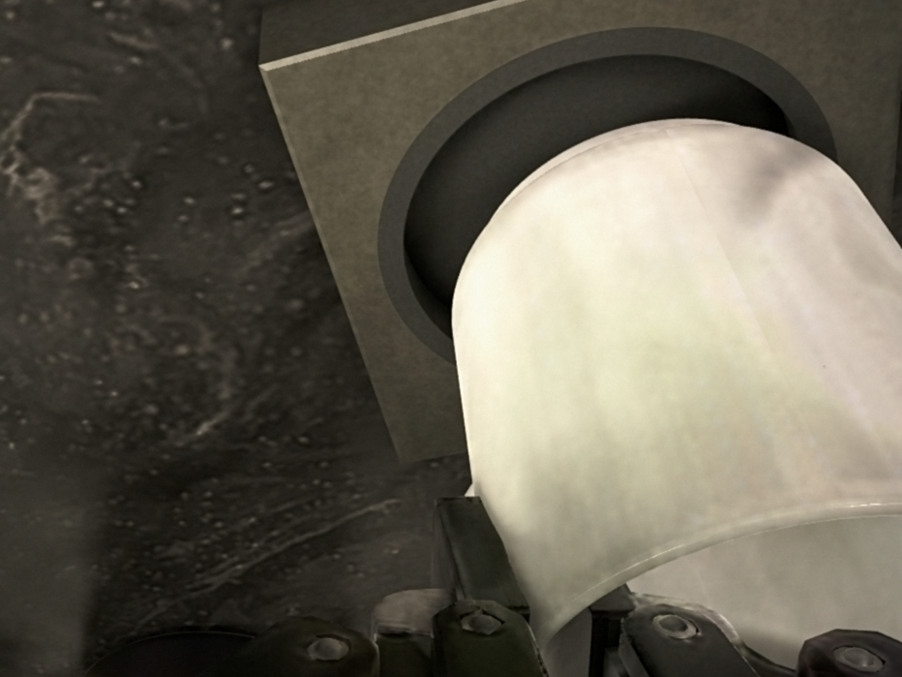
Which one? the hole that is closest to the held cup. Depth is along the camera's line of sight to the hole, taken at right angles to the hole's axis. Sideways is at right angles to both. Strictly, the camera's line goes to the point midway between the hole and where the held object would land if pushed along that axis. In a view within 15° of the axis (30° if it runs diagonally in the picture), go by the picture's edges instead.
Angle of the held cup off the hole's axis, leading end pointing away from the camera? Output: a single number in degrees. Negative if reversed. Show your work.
If it were straight, the held cup would be seen about 42° from end-on
It's seen about 42° from end-on
Its tail end leans 42 - 42 = 0°
=> 0
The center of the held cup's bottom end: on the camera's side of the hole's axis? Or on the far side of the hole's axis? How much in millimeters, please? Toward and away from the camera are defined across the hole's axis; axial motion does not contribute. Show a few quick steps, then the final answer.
Leading end at (643, 263), hole at (601, 234)
Gap along the axis ≈ 3.0 mm
Pushed straight in, it lands at (639, 254)
Its miss has a component of 31.1 px away from the camera
Scale that way ≈ 3.9 px/mm
Offset = 31.1 / 3.9 = 8.0 mm
=> 8.0 mm to the far side
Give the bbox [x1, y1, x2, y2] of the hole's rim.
[402, 54, 810, 375]
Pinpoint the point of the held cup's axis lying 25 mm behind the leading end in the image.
(676, 352)
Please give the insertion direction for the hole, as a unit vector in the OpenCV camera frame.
[0.02, -0.66, 0.75]
